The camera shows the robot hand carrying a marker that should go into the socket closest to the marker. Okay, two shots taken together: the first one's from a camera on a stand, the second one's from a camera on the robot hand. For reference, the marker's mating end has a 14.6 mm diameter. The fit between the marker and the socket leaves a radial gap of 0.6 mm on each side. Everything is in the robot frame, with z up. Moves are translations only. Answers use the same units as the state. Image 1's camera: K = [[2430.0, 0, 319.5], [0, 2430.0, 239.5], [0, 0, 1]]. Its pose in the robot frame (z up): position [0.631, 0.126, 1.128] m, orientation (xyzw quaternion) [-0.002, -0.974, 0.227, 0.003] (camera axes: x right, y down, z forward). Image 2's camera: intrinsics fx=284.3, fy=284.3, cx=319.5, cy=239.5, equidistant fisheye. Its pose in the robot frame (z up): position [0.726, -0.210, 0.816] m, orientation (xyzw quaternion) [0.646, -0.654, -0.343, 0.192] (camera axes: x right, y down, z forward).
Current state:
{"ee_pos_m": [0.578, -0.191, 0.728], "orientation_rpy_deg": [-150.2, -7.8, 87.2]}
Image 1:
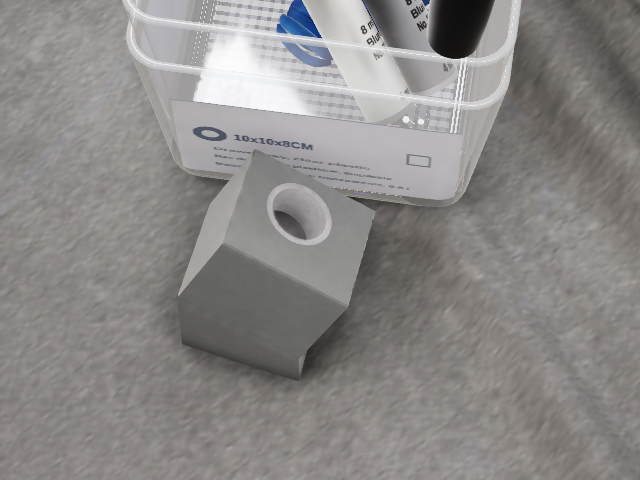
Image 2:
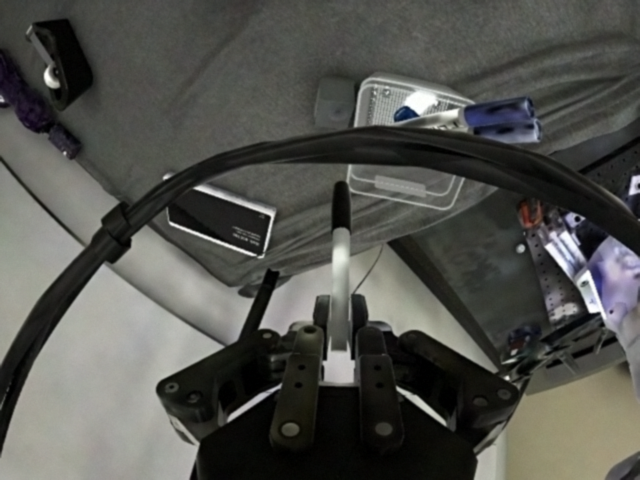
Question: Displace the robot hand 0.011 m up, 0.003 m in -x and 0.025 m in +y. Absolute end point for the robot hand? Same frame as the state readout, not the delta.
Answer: [0.575, -0.166, 0.739]
